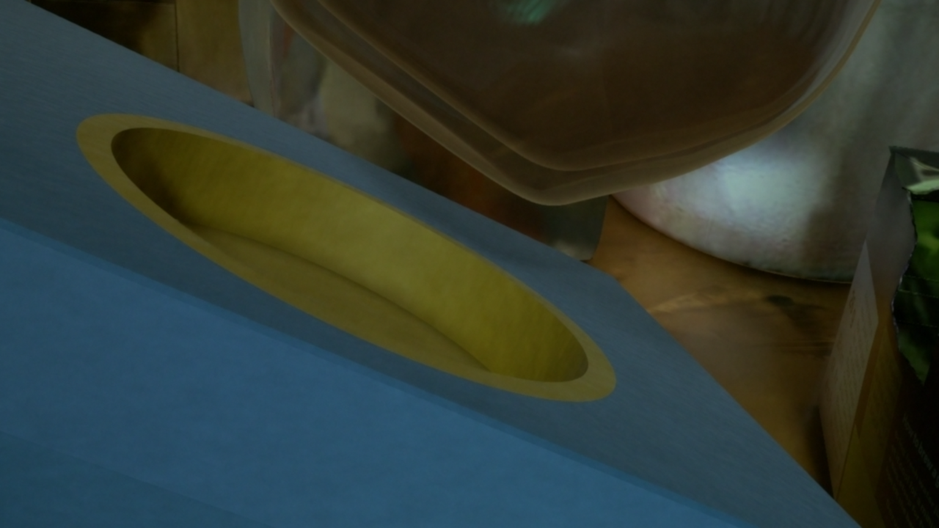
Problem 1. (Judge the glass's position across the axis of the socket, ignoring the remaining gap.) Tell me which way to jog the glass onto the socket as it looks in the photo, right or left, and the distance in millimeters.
Right, 3.0 millimeters
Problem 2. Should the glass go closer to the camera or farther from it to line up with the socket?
Farther
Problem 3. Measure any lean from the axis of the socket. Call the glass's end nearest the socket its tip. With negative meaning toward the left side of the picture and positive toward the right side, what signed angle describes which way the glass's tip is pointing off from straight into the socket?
-9.9°
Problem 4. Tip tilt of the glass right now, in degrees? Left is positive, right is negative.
+9.9°
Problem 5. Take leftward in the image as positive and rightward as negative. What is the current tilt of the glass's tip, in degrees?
9.9°
